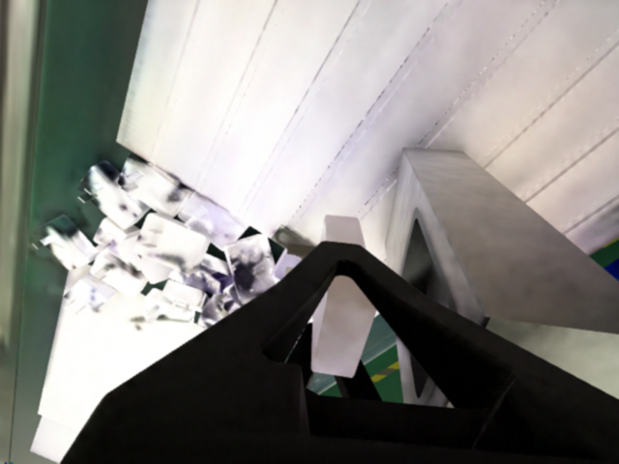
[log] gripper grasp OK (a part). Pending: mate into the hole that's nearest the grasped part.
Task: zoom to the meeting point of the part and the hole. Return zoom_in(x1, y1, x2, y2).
zoom_in(250, 104, 610, 464)
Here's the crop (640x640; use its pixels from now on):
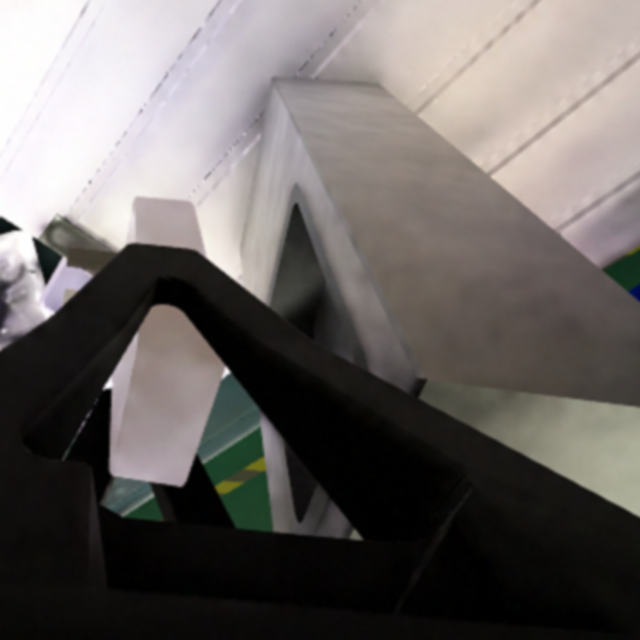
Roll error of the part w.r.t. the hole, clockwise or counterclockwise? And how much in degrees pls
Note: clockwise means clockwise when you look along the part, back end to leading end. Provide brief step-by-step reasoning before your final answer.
Across its leading end, its midline runs from [171, 386] to [207, 255]
Matched to the hole, that would run from [171, 385] to [208, 256]
So it's rolled about 1° counterclockwise
Final answer: Counterclockwise, 1 degree
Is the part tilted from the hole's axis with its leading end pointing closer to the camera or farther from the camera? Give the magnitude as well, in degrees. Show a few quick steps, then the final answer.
If it were straight, the part would be seen about 87° from end-on
It's seen about 78° from end-on
Its back end leans 87 - 78 = 9° closer to the camera, so its leading end points farther from the camera
Final answer: Farther, 9 degrees
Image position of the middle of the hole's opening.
[296, 342]
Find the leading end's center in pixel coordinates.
[188, 326]
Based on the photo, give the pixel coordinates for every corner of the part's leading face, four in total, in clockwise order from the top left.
[192, 195], [232, 352], [182, 495], [164, 312]
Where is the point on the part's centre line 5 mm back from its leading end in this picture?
[165, 324]
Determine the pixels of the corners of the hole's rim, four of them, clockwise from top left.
[295, 196], [359, 375], [298, 533], [264, 326]
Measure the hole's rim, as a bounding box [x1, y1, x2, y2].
[264, 196, 359, 533]
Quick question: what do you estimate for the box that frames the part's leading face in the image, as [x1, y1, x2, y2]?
[164, 195, 232, 495]
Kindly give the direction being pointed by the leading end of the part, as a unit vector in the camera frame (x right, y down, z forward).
[0.99, 0.13, 0.03]
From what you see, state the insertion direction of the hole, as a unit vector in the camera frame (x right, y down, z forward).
[0.99, 0.10, -0.13]
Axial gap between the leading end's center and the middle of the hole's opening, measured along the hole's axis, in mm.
23.0 mm
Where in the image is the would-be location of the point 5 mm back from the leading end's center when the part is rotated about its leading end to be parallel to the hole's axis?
[165, 324]
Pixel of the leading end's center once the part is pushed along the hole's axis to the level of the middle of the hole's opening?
[296, 340]
